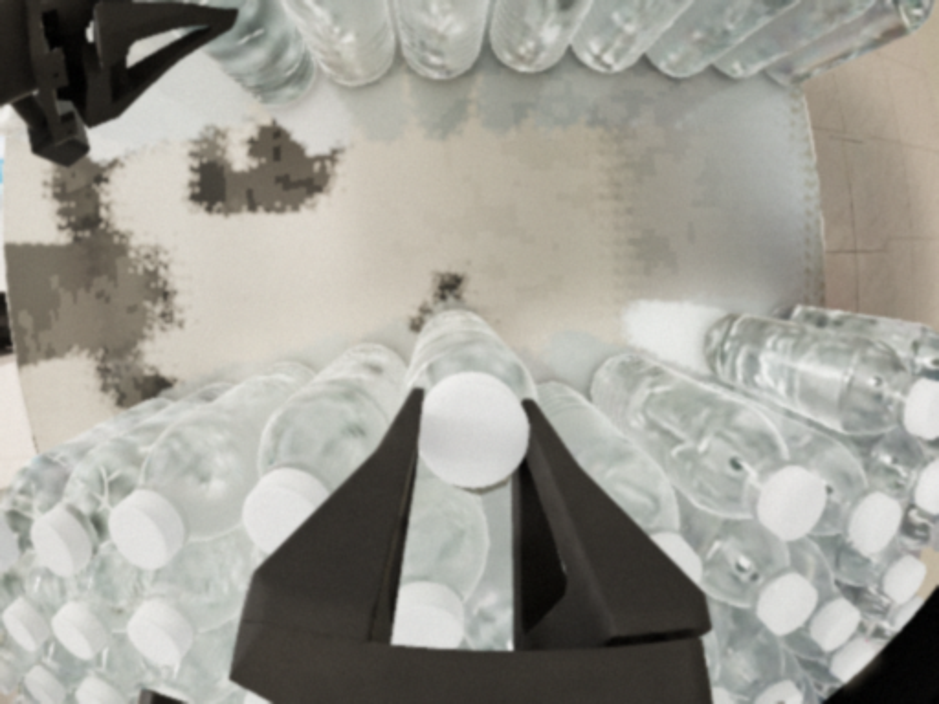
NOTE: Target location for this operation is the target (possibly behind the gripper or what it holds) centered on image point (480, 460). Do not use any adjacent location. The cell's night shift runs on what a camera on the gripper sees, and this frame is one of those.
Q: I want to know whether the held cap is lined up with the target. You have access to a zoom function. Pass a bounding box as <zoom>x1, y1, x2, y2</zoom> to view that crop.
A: <zoom>290, 270, 590, 570</zoom>
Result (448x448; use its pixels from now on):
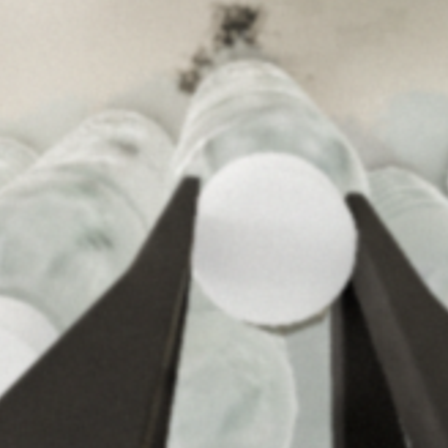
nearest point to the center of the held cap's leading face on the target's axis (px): (286, 294)
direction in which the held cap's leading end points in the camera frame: [-0.07, -0.13, 0.99]
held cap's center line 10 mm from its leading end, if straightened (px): (272, 245)
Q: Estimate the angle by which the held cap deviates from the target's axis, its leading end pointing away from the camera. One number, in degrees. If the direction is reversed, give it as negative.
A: 2
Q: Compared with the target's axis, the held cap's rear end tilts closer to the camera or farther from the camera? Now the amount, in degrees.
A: 2 degrees closer
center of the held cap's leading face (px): (269, 227)
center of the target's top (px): (284, 284)
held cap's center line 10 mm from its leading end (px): (273, 243)
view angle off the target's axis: 23 degrees
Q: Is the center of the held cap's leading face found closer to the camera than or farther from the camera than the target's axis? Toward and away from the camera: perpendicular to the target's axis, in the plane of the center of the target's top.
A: closer
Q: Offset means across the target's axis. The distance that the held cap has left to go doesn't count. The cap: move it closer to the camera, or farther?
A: Farther
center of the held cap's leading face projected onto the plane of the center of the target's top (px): (267, 220)
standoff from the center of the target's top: 4.5 mm
